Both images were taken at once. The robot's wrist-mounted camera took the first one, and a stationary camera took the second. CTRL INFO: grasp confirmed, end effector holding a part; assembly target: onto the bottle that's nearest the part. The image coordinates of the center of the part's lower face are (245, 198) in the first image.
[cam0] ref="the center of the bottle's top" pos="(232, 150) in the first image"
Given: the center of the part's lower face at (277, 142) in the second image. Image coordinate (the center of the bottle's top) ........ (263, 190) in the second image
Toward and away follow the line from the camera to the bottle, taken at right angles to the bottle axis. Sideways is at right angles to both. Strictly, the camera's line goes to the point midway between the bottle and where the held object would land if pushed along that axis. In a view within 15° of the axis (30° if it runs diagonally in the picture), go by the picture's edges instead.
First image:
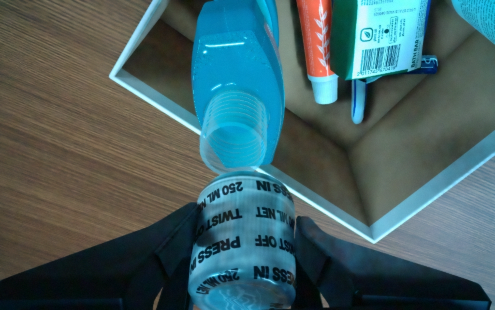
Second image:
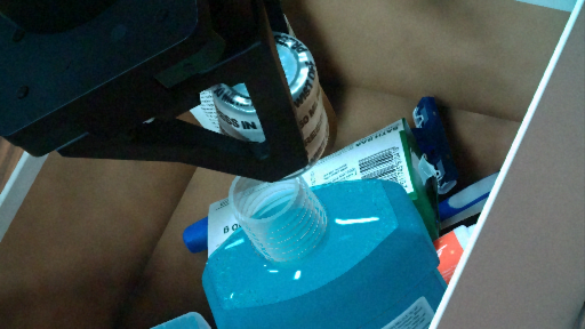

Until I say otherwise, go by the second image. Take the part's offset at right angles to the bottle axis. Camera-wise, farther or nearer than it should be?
Farther
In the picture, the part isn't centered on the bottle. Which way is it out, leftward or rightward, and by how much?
Rightward, 11.6 mm
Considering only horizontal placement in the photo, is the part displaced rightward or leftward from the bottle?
It's displaced rightward.
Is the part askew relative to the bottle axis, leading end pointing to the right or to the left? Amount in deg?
left, 13°
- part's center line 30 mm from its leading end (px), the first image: (242, 279)
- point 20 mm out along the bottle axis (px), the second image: (240, 156)
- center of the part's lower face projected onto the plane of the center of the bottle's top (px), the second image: (292, 165)
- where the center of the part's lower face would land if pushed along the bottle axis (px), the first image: (247, 174)
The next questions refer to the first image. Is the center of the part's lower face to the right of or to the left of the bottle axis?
right
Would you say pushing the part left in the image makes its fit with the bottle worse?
No
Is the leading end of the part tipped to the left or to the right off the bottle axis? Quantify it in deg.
left, 1°
